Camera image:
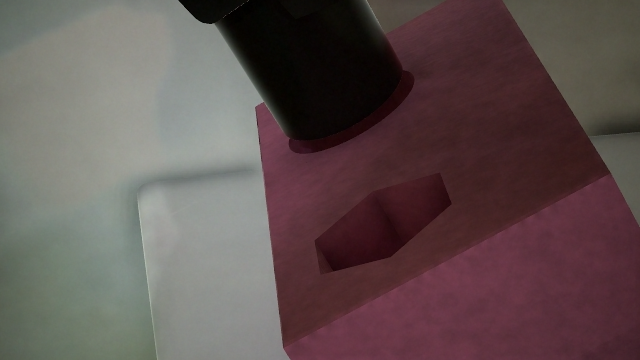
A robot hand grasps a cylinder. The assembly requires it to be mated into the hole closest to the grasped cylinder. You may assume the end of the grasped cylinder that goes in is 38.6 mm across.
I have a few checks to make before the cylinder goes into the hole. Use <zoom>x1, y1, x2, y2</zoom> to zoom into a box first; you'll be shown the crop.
<zoom>220, 0, 470, 250</zoom>
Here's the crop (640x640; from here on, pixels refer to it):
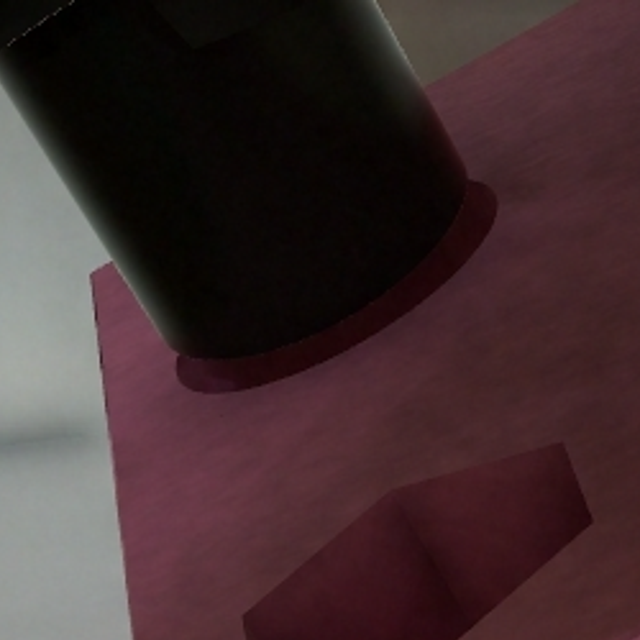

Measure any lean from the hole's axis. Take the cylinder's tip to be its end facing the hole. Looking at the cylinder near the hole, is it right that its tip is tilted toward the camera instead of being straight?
No
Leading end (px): (312, 250)
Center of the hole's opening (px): (335, 284)
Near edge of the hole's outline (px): (367, 338)
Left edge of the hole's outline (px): (177, 377)
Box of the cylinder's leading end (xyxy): [158, 142, 468, 362]
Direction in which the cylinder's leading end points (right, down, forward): [0.47, 0.76, 0.46]
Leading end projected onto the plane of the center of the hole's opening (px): (332, 284)
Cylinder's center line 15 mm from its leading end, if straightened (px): (245, 135)
